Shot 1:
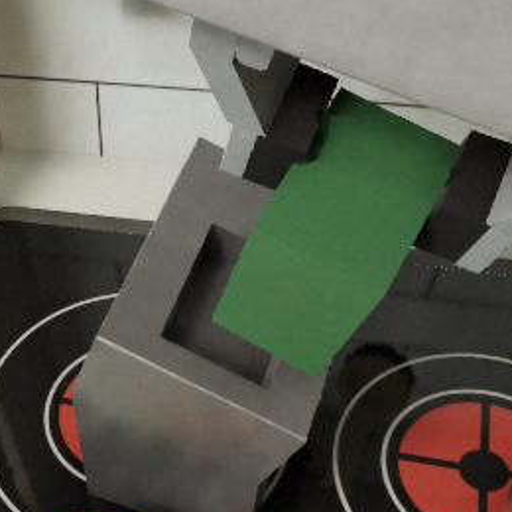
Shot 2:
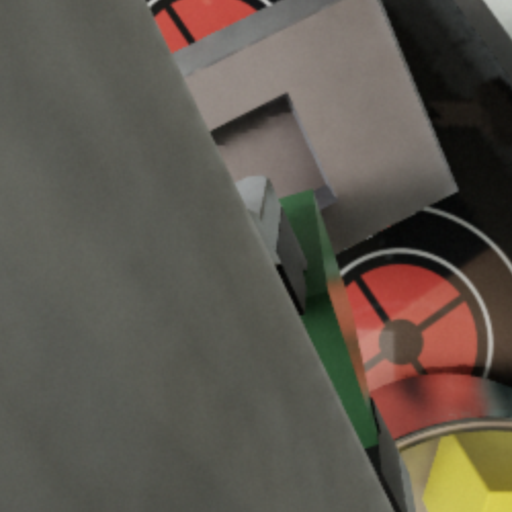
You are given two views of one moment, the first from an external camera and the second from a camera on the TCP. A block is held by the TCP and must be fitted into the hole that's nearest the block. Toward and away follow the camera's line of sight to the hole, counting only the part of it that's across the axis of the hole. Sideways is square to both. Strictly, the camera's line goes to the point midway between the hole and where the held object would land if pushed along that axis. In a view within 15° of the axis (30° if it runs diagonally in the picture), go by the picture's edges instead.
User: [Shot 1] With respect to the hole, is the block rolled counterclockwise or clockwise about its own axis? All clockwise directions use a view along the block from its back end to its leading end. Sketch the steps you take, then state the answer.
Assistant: Across its leading end, its midline runs from (249, 258) to (351, 313)
Matched to the hole, that would run from (246, 263) to (354, 308)
So it's rolled about 7° clockwise
Answer: clockwise
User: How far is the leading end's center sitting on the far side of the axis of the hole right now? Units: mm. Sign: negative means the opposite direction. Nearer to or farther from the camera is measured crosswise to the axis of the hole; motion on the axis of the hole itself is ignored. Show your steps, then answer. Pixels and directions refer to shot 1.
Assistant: Shot 1: leading end at (299, 285), hole at (239, 302)
Shot 2: leading end at (242, 274), hole at (233, 188)
Let g be the gap along the axis, d the offset away from shot 1's camera, and s the offset to the right in shot 1
s ≈ 9.2 mm
In shot 1 it looks 10.5 mm out along the axis: 0.66 g + 0.75 d - 0.02 s = 10.5
In shot 2 it looks -4.3 mm across the axis (right is positive): 1.0 d - 0.08 s = -4.3
Solving: g = 20.2 mm, d = -3.6 mm
Answer: -3.6
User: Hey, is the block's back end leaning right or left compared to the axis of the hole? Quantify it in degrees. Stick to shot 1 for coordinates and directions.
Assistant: left, 4 degrees
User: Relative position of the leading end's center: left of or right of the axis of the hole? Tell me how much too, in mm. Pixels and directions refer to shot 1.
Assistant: right, 9.2 mm
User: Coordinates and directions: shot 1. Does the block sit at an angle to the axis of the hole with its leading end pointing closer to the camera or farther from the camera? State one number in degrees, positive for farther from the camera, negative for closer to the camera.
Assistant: 11
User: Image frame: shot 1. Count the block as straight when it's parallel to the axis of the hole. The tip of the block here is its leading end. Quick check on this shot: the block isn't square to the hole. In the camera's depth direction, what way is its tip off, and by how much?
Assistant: Away from the camera, 11°
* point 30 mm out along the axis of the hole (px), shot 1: (292, 226)
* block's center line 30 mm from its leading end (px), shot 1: (346, 210)
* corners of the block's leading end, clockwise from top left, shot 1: (285, 200), (385, 252), (315, 378), (210, 320)
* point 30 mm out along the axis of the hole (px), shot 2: (257, 252)
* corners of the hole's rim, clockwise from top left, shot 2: (121, 175), (287, 92), (338, 200), (181, 281)
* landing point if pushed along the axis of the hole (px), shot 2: (228, 229)
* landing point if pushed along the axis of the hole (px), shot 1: (263, 332)
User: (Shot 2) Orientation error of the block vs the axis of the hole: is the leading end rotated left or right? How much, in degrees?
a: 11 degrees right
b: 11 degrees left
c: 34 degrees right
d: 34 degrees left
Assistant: a
